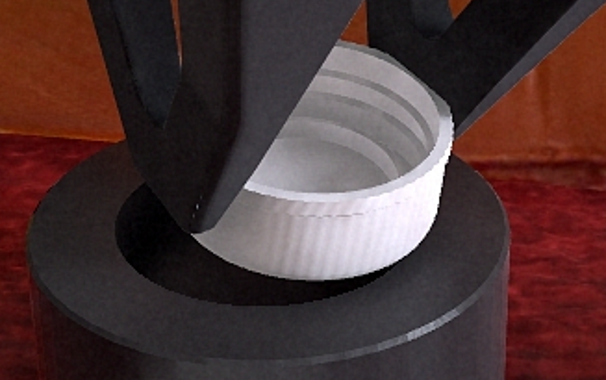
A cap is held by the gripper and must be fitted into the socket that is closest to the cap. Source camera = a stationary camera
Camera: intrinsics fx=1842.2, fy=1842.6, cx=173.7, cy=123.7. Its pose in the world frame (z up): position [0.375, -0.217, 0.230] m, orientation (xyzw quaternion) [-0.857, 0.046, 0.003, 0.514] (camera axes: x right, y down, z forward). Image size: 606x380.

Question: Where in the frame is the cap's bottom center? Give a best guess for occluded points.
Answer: [302, 201]
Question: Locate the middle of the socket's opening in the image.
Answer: [265, 221]
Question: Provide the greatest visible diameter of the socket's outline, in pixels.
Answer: 303 px
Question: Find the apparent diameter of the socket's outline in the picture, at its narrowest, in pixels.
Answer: 158 px
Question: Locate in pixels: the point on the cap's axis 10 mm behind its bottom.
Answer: [308, 137]
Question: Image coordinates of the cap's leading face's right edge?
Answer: [433, 206]
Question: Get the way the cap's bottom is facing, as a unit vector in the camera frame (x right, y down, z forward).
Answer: [-0.03, 0.81, 0.58]
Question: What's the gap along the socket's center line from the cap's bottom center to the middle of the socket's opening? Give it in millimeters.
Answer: 3.0 mm
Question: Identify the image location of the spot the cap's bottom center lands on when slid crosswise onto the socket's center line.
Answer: [264, 201]
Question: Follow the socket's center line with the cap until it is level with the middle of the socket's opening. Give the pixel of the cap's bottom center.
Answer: [303, 221]
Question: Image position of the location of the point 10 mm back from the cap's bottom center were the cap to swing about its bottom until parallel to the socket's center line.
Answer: [301, 132]
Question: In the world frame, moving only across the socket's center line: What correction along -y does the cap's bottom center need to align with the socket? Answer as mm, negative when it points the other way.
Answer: -0.9
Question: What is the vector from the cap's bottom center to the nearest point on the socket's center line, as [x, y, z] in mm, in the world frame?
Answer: [-4.7, 0.9, 0.0]
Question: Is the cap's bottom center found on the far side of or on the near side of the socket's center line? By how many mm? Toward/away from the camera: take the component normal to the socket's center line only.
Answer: near side, 0.3 mm
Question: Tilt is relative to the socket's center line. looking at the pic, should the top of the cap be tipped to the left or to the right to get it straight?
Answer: left
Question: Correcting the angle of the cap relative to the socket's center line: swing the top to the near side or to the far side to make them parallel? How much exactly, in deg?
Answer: far side, 7.4 degrees
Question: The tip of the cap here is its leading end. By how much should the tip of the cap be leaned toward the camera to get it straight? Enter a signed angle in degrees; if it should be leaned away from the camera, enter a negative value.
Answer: 7.4°
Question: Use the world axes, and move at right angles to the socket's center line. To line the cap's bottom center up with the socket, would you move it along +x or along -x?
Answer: -x
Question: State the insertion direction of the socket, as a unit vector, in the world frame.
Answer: [0.00, 0.00, -1.00]
